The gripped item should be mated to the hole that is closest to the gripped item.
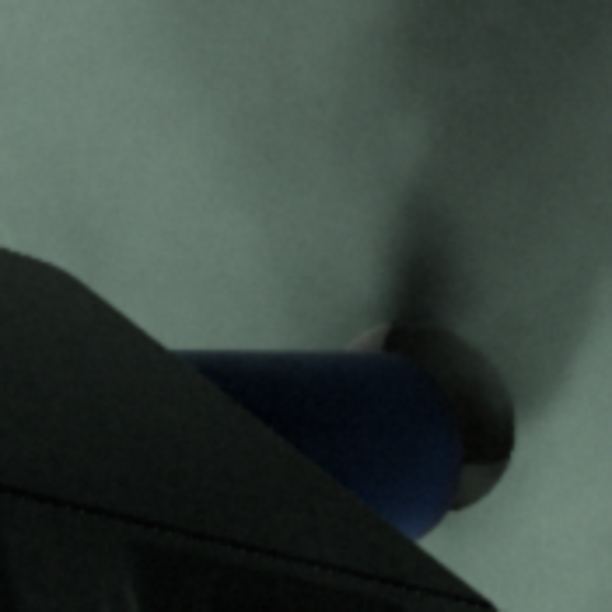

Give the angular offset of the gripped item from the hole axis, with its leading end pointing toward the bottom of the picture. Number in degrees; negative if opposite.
12
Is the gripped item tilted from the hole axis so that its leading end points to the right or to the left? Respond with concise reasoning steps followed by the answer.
Leading end at (384, 449)
10 mm back along its center line: (305, 454)
If it were straight, that would be at (337, 489)
The difference has a component of 36.9 px to the left
At about 12.48 px/mm, that's 36.9 / 12.48 = 3.0 mm
Its rear end leans asin(3.0 / 10) = 17° that way, so its leading end points to the right
So: right
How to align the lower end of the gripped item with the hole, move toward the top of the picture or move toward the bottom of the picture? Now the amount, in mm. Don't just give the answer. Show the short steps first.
Leading end at (384, 449), hole at (416, 419)
Gap along the axis ≈ 8.0 mm
Pushed straight in, it lands at (416, 421)
Its miss has a component of 2.1 px toward the bottom of the picture
Scale that way ≈ 11.22 px/mm
Offset = 2.1 / 11.22 = 0.2 mm
So: 0.2 mm up
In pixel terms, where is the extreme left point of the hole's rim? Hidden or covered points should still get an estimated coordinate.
(324, 405)
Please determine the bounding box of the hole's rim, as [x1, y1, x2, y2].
[325, 322, 514, 513]
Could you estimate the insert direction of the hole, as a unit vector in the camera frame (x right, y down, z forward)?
[0.45, -0.19, 0.87]
